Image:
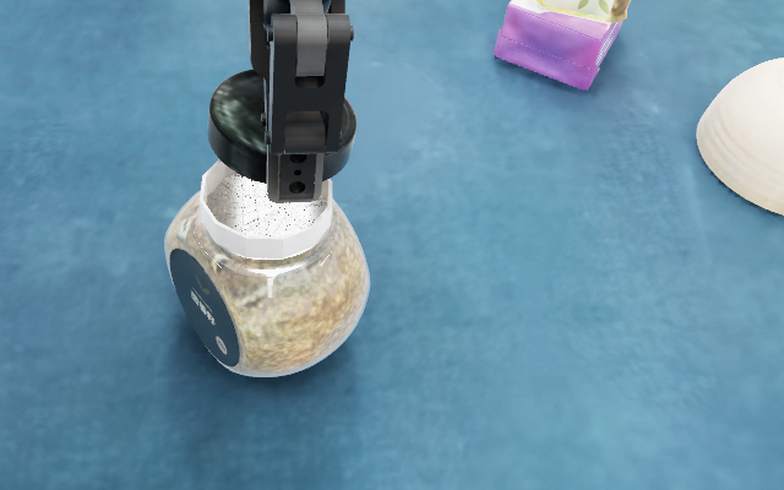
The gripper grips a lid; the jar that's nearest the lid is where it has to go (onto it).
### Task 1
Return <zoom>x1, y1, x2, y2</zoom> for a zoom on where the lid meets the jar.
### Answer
<zoom>130, 0, 430, 300</zoom>
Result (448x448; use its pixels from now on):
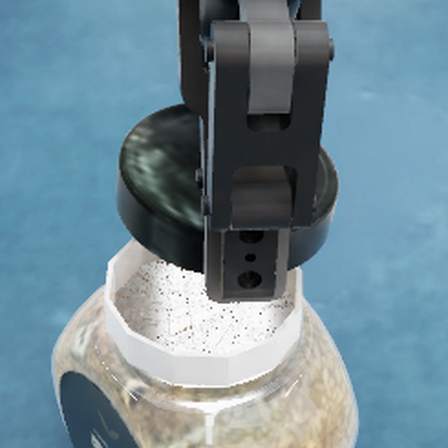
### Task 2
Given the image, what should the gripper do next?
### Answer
Swing the lid's back end 6 degrees left and 2 degrees closer to the camera, pivoting on its leading end. Move the lid 5.4 mm left and 26.7 mm closer to the camera. Then guide it straight on.
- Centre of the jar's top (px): (204,284)
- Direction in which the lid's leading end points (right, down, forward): [-0.21, 0.69, 0.70]
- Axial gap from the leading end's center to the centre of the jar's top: 5.8 mm
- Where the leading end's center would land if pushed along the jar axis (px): (224,220)
